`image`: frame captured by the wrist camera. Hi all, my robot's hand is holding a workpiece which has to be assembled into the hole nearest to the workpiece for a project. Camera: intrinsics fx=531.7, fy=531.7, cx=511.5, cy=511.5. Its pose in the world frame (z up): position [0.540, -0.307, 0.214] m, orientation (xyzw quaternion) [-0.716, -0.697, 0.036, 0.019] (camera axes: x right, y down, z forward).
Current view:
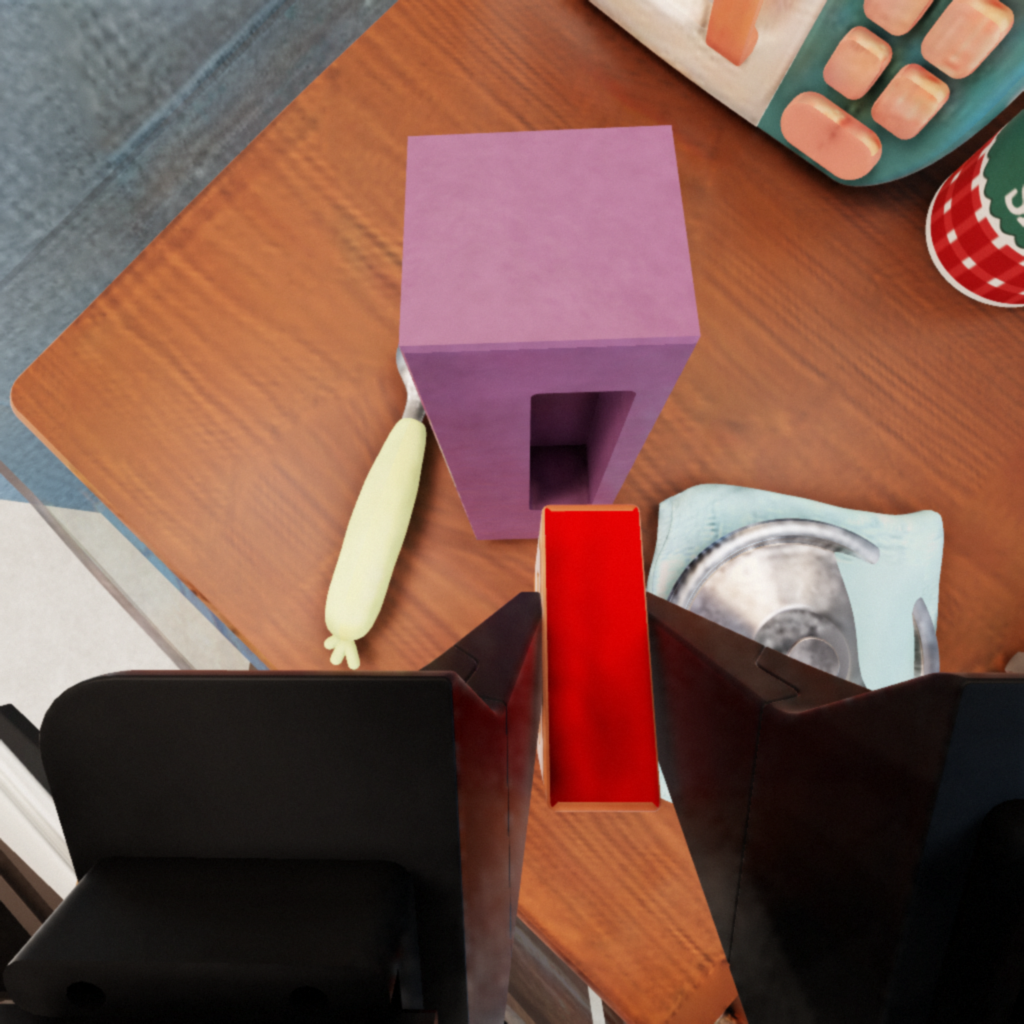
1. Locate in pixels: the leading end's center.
x=572, y=548
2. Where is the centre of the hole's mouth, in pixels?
x=568, y=466
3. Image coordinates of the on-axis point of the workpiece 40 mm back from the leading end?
x=579, y=727
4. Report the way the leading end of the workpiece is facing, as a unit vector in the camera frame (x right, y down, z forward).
[0.00, -0.96, 0.29]
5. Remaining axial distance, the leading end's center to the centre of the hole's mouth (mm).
19 mm
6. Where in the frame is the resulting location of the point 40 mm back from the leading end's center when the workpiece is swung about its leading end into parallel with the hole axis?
x=582, y=726
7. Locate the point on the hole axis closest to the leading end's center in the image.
x=572, y=543
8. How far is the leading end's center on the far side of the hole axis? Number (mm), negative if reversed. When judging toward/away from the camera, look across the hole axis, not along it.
+5
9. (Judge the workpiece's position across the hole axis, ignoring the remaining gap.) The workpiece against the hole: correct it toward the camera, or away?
toward the camera
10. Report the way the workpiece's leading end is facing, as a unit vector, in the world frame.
[-0.98, 0.02, -0.21]
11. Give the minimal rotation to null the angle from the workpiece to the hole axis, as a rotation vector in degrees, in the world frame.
[0, 1, 1]
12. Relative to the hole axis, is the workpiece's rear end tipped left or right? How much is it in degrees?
left, 1.1°
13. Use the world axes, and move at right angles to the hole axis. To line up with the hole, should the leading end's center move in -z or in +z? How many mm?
+z, 4 mm
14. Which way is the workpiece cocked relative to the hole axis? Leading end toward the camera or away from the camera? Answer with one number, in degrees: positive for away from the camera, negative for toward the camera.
+0.7
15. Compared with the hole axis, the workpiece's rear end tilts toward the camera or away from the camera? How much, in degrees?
toward, 0.7°
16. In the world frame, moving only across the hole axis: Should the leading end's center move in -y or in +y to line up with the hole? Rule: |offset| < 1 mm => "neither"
neither
